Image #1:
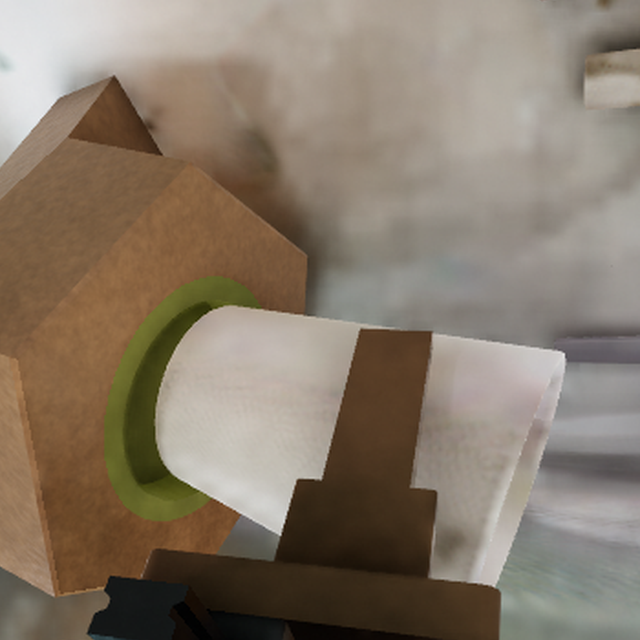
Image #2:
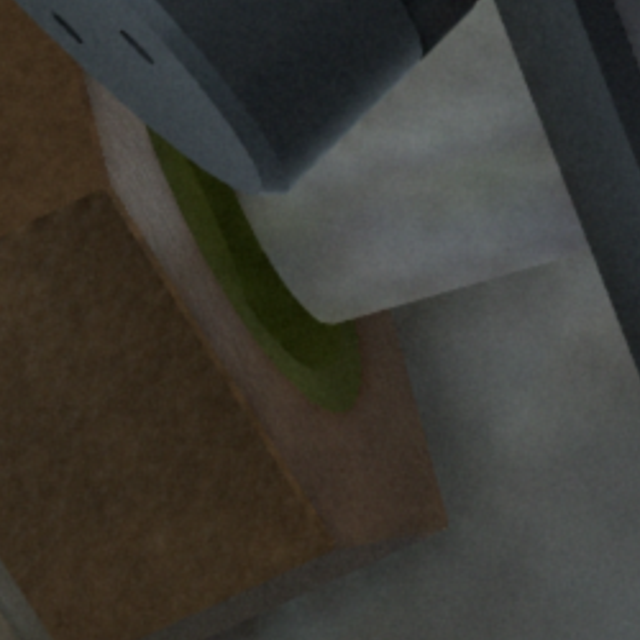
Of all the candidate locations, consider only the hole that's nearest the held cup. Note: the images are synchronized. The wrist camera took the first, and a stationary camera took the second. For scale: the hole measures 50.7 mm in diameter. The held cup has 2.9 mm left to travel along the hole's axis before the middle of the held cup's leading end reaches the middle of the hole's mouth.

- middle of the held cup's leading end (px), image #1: (213, 394)
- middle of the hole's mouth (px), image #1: (200, 403)
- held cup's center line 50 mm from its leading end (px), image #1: (402, 458)
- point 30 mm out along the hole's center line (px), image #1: (303, 441)
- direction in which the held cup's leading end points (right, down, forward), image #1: [-0.89, -0.31, 0.33]
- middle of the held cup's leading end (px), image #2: (262, 162)
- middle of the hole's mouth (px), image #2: (240, 184)
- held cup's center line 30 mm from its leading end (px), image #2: (482, 68)
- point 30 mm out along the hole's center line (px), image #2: (455, 81)
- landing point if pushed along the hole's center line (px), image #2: (241, 172)
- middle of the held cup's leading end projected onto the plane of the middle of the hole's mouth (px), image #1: (204, 391)
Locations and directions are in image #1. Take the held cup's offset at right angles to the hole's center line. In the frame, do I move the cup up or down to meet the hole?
down
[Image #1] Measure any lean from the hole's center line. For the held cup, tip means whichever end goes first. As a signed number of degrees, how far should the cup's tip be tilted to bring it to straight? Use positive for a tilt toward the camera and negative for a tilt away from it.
-3°
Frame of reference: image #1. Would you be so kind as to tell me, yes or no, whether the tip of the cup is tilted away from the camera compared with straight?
No
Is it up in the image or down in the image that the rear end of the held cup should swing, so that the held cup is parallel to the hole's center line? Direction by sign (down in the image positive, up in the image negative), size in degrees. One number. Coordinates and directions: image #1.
1
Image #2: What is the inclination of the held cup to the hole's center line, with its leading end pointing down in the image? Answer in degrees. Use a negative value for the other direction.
-2
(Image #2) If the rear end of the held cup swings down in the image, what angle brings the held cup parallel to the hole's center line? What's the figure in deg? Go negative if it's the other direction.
-2
